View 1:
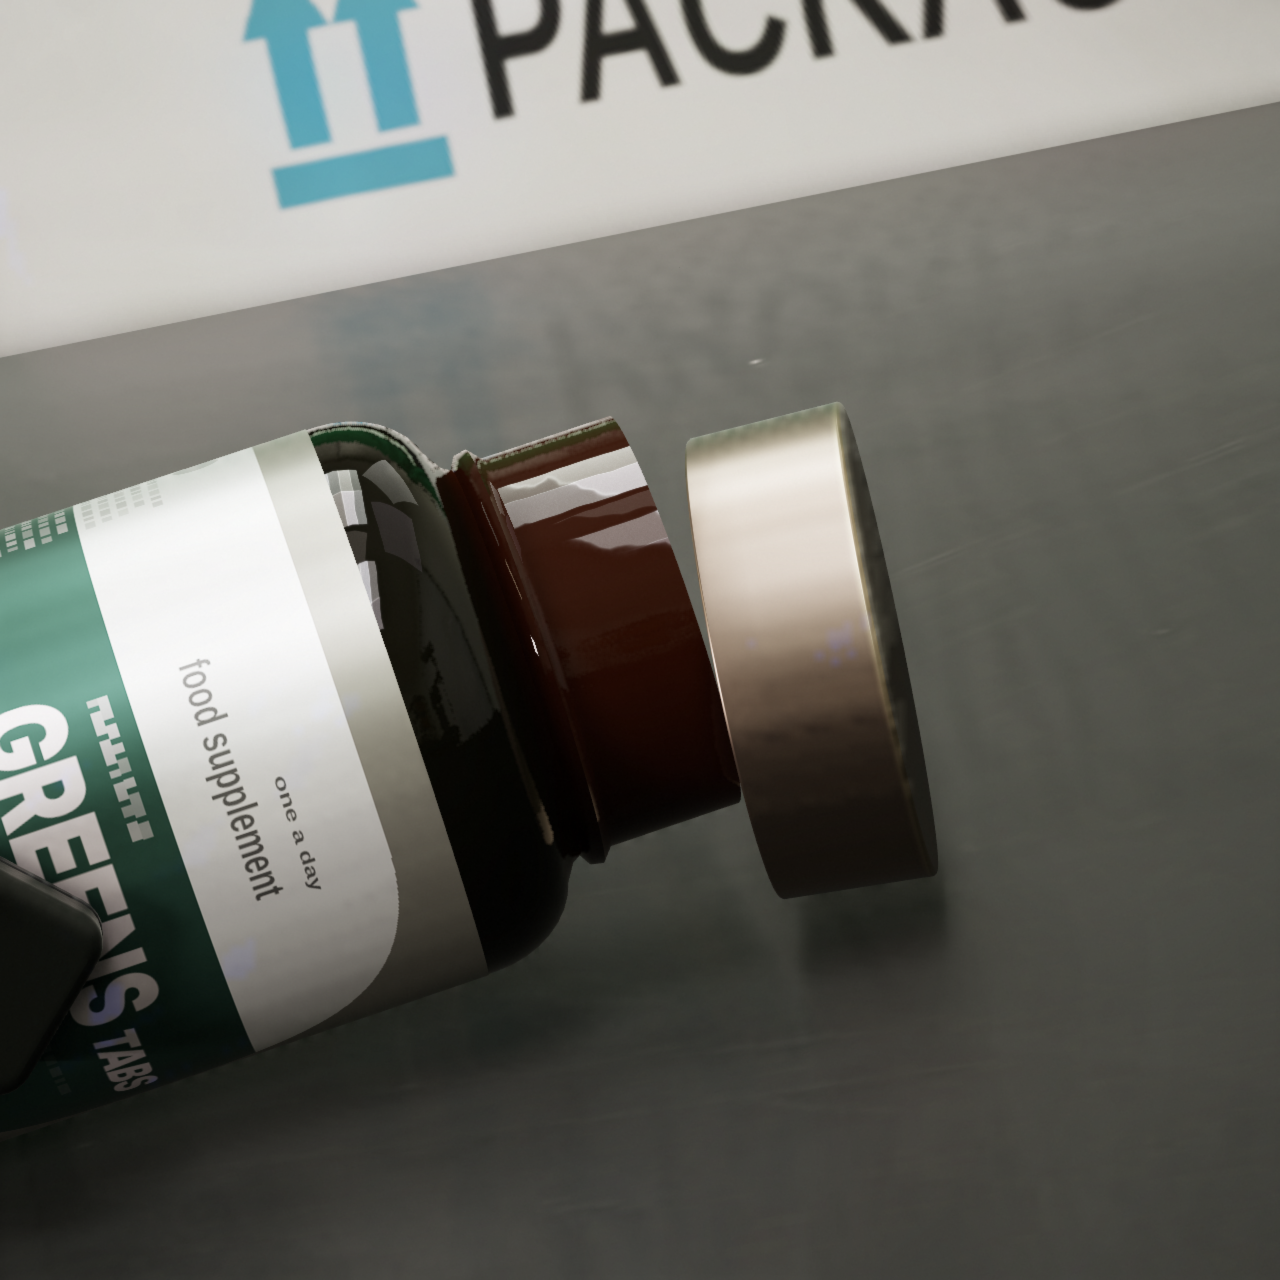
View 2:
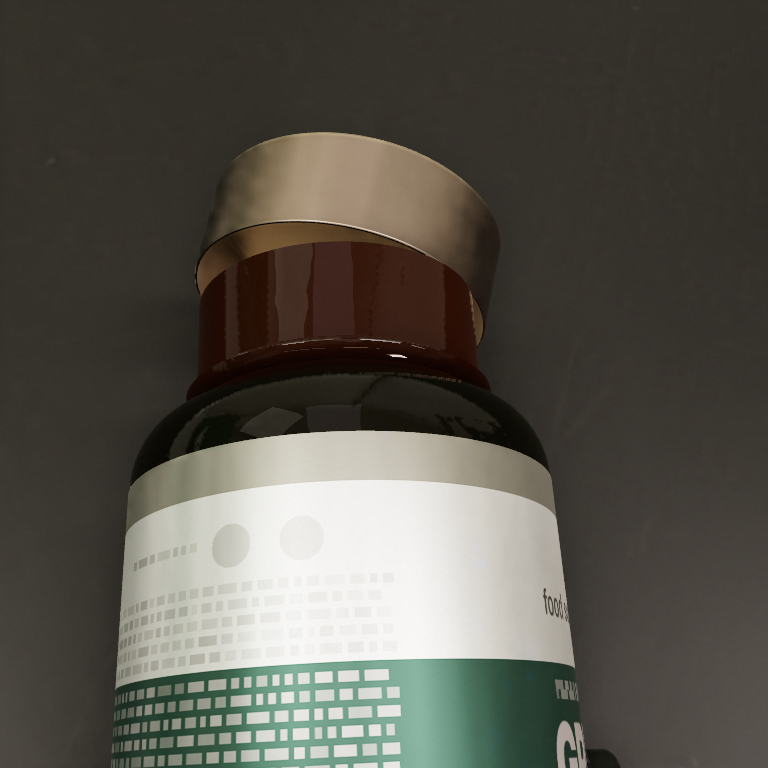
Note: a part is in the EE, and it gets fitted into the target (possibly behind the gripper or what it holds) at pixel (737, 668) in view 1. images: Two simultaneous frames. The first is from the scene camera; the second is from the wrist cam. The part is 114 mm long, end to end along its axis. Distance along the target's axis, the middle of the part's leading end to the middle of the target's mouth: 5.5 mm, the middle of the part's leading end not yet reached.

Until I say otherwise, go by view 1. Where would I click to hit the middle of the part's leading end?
[673, 609]

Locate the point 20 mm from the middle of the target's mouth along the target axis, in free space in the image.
[563, 704]

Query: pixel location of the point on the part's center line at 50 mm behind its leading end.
[244, 753]

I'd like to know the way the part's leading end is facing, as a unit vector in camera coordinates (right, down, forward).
[0.94, -0.32, 0.08]

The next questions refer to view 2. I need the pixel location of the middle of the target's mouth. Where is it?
[339, 311]

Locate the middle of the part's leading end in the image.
[337, 313]

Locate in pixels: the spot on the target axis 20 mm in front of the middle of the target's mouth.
[316, 411]

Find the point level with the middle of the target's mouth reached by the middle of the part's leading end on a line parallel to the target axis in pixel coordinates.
[343, 286]

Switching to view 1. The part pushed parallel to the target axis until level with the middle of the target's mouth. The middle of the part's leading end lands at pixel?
[720, 600]

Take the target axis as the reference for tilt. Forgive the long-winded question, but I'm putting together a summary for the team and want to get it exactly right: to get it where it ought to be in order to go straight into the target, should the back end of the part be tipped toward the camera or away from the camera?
Away

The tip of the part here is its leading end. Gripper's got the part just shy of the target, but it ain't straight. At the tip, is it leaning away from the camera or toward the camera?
Away

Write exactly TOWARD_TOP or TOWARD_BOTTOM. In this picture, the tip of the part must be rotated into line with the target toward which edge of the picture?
TOWARD_BOTTOM

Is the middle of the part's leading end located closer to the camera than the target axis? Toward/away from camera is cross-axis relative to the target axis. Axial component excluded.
Yes

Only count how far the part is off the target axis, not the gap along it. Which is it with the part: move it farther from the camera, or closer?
Move it farther from the camera, 3 mm.

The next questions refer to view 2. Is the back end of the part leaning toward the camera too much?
No

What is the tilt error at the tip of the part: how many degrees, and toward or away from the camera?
2° toward the camera
